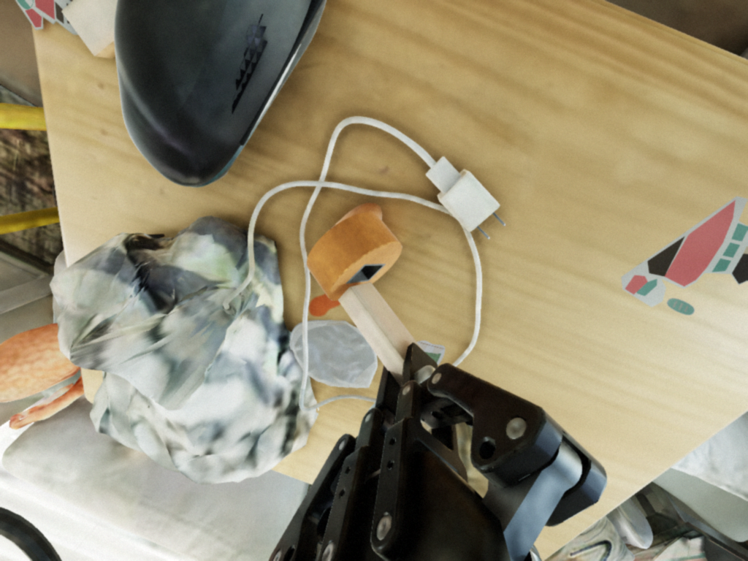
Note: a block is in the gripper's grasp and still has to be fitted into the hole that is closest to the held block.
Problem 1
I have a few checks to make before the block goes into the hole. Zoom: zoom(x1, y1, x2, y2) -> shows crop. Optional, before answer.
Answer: zoom(280, 230, 440, 390)
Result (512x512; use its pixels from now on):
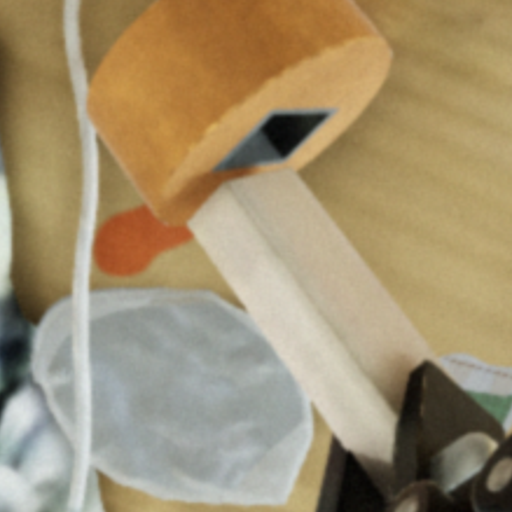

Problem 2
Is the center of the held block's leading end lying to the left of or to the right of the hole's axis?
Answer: left

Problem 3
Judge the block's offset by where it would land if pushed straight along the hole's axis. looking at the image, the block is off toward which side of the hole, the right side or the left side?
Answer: the left side

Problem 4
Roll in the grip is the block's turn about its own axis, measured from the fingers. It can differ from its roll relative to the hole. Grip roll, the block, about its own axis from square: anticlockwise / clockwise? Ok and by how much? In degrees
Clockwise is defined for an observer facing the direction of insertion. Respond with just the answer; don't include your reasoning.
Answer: anticlockwise, 8°
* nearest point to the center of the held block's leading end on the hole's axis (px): [291, 156]
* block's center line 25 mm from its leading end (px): [311, 290]

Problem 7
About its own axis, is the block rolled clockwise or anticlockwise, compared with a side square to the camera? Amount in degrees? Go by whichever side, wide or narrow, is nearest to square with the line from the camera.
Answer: anticlockwise, 35°
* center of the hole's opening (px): [278, 138]
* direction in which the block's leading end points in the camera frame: [-0.59, -0.76, 0.27]
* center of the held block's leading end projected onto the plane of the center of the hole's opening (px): [226, 175]
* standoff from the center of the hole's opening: 4.8 mm

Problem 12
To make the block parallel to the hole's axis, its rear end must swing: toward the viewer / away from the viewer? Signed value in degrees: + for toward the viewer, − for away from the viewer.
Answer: 0
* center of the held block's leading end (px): [239, 193]
